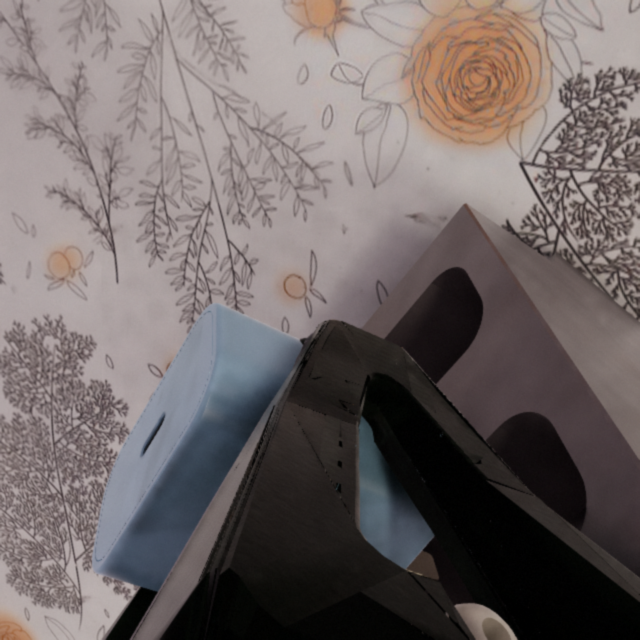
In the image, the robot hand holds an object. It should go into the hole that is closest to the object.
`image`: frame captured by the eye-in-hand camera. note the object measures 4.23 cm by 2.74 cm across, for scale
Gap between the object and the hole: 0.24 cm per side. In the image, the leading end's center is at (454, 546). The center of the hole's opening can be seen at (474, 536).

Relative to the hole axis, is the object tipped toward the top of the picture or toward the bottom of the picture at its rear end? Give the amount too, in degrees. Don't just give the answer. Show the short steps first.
Leading end at (454, 546)
50 mm back along its center line: (197, 451)
If it were straight, that would be at (208, 433)
The difference has a component of 20.6 px toward the bottom of the picture
At about 6.7 px/mm, that's 20.6 / 6.7 = 3.1 mm
Its rear end leans asin(3.1 / 50) = 4° that way, so its leading end points toward the top of the picture
=> down, 4°
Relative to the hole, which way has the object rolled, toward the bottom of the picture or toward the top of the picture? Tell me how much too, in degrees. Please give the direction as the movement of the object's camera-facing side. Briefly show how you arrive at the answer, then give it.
Across its leading end, its midline runs from (431, 572) to (478, 519)
Matched to the hole, that would run from (431, 571) to (479, 520)
So it's rolled about 1° toward the top of the picture
=> up, 1°
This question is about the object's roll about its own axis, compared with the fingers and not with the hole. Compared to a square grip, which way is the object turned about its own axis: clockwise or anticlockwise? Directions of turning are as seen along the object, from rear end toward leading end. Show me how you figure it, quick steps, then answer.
Across its leading end, its midline runs from (431, 572) to (478, 519)
Square in the fingers, that would run from (431, 569) to (479, 522)
So it's rolled about 5° anticlockwise
=> anticlockwise
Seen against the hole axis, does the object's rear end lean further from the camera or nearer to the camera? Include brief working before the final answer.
If it were straight, the object would be seen about 52° from end-on
It's seen about 54° from end-on
Its rear end leans 54 - 52 = 2° further from the camera, so its leading end points nearer to the camera
=> further
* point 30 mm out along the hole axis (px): (338, 472)
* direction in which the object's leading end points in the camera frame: [0.85, 0.40, 0.35]
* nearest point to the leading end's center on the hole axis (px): (461, 530)
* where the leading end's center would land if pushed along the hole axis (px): (467, 552)
